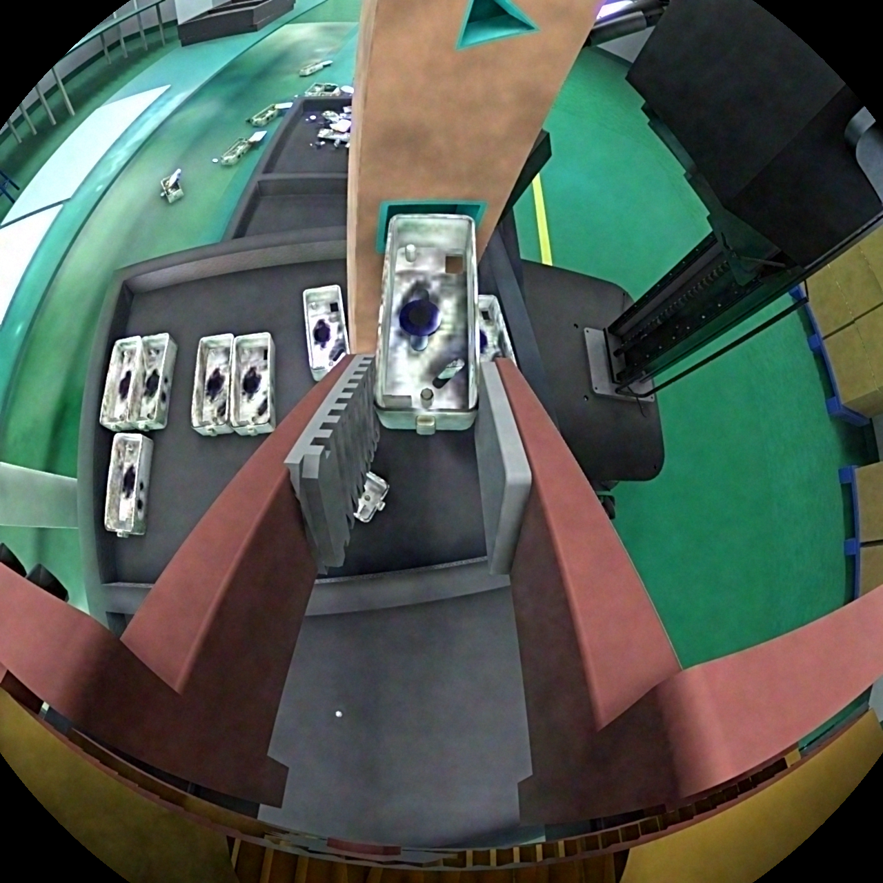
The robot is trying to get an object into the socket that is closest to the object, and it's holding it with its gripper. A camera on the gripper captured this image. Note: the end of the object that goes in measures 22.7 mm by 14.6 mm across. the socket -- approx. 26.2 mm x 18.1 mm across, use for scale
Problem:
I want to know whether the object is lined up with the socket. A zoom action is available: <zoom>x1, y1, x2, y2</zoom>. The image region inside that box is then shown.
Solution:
<zoom>300, 130, 650, 480</zoom>
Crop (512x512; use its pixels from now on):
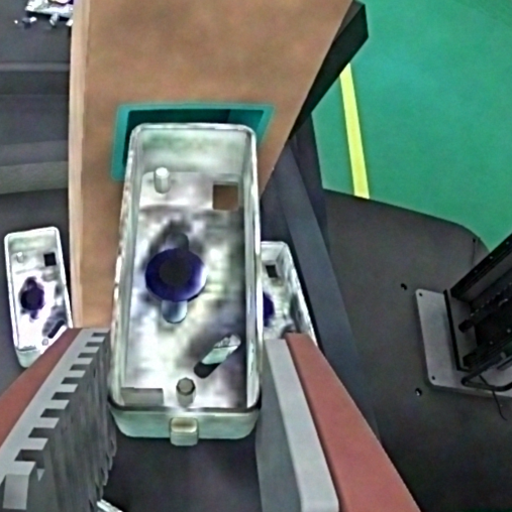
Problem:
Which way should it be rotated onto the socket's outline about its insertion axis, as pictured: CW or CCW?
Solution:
CW
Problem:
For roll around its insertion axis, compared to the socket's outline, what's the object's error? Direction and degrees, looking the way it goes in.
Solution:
Counterclockwise 10°
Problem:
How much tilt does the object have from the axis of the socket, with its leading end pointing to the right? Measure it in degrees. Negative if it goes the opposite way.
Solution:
14
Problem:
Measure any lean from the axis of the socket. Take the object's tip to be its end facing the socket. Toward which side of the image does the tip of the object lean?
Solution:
Right
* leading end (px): (193, 144)
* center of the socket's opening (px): (190, 141)
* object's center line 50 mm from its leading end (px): (185, 380)
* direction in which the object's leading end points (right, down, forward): [0.01, -0.98, 0.21]
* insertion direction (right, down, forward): [-0.23, -0.95, 0.20]
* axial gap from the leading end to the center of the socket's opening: 1 mm
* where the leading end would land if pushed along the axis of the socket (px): (192, 139)
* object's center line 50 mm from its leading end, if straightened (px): (263, 372)
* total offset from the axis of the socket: 1 mm
